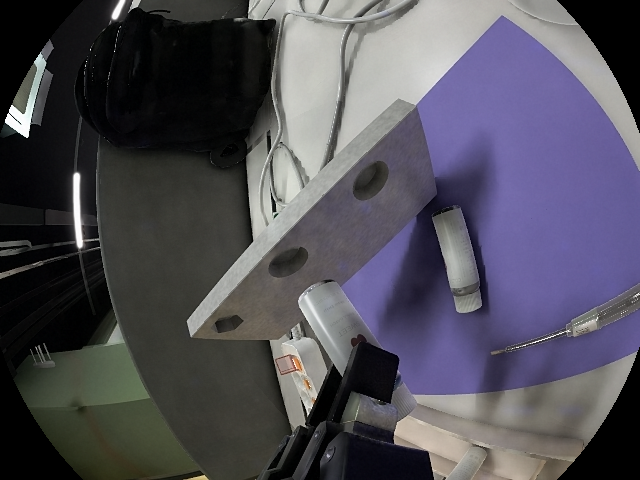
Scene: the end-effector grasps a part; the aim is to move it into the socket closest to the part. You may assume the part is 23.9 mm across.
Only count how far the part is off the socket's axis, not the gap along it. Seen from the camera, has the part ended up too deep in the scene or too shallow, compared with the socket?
Too deep

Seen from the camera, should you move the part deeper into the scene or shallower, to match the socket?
Shallower

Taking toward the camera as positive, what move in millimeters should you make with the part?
4.9 mm

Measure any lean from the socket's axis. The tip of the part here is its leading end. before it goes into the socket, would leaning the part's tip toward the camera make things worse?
yes

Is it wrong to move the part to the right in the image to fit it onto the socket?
Yes

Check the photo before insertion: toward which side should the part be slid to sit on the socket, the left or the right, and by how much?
The left, 4.6 mm

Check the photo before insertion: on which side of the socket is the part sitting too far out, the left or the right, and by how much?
The right, 4.6 mm
